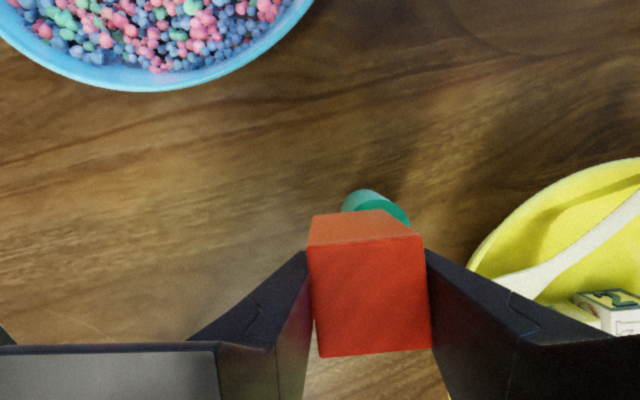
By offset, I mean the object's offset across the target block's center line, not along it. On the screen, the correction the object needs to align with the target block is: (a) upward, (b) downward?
(a) upward
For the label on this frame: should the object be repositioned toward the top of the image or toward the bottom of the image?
Top
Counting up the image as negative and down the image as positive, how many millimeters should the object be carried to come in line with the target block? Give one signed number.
-4.5 mm
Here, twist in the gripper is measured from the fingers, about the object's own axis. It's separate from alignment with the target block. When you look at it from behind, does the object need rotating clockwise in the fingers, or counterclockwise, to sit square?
clockwise
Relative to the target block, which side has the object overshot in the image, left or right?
Left
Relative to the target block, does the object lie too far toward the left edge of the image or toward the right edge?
It lies too far toward the left edge.
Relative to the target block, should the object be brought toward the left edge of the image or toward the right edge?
It should be brought toward the right edge.
